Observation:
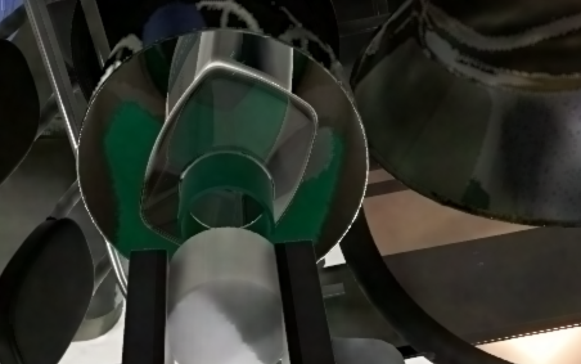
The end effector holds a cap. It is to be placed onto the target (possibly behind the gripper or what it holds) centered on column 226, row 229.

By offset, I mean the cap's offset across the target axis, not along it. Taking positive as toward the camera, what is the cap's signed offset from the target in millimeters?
-3.3 mm
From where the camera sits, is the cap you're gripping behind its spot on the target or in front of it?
Behind
